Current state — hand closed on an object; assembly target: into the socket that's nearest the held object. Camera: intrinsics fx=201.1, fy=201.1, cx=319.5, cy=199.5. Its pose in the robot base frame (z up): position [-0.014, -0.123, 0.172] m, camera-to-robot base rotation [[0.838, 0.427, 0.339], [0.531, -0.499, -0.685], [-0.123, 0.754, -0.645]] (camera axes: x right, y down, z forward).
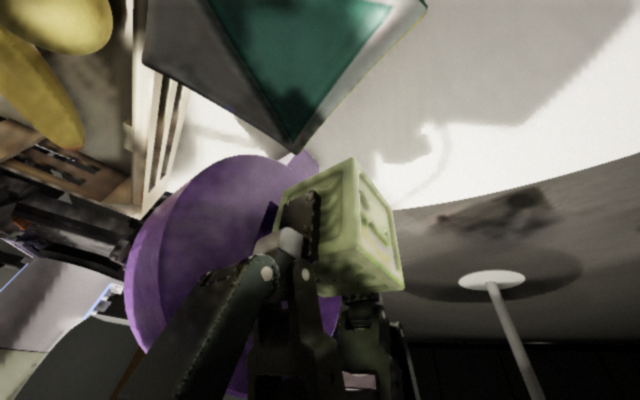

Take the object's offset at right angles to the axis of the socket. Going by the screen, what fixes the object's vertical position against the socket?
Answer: Bring it lower

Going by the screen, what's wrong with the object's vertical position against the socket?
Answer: It's high

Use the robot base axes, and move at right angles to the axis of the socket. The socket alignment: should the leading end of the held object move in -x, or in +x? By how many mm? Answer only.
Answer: +x, 1.8 mm

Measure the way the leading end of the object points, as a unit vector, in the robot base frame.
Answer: [-0.36, -0.93, 0.01]

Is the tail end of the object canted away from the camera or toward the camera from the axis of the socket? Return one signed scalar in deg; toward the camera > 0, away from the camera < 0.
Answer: 0

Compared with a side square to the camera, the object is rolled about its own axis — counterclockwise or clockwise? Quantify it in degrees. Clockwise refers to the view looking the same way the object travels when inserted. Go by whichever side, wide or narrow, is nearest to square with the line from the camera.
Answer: clockwise, 35°

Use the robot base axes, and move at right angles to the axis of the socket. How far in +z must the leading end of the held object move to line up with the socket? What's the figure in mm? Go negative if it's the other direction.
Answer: 2.5

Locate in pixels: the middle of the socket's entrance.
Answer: (287, 252)

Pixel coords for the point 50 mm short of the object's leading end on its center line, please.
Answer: (372, 223)

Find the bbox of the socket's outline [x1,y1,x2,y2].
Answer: [241, 200, 316, 306]

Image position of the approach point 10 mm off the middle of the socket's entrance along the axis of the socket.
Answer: (298, 249)

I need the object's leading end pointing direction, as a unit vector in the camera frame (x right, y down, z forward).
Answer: [-0.80, 0.32, 0.51]

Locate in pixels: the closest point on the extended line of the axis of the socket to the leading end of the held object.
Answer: (303, 248)

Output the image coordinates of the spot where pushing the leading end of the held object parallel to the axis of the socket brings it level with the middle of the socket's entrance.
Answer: (286, 247)

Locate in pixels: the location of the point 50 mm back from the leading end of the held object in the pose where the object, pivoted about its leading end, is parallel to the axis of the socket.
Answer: (372, 224)
